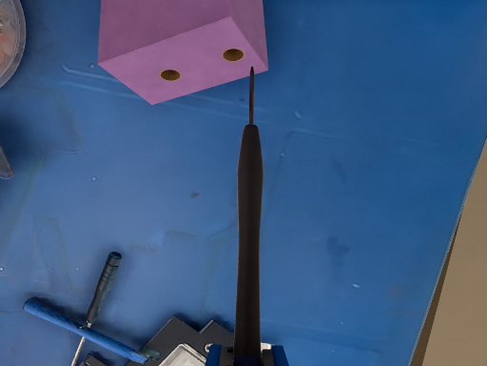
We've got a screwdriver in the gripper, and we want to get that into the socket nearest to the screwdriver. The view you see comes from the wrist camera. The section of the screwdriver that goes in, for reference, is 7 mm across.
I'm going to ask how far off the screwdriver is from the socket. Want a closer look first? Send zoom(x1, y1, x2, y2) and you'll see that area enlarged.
zoom(190, 10, 300, 120)
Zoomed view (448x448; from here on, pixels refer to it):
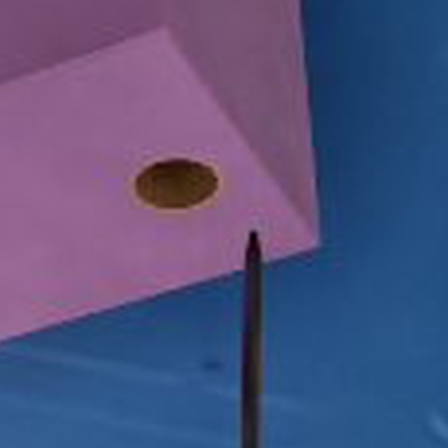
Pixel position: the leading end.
[253, 231]
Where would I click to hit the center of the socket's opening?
[176, 184]
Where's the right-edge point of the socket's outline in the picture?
[218, 181]
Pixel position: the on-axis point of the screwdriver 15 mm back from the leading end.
[251, 373]
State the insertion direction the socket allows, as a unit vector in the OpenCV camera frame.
[-0.06, -0.94, 0.34]
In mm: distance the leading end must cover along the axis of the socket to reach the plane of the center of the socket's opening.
4 mm
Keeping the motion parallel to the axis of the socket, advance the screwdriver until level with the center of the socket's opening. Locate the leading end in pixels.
[251, 196]
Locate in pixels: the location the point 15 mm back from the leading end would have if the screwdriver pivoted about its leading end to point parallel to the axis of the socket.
[264, 373]
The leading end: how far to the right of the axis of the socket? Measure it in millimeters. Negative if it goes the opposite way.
+7
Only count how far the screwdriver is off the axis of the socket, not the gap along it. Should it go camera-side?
Yes.
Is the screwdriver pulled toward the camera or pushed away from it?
pushed
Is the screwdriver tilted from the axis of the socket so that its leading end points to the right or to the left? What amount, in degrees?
right, 5°
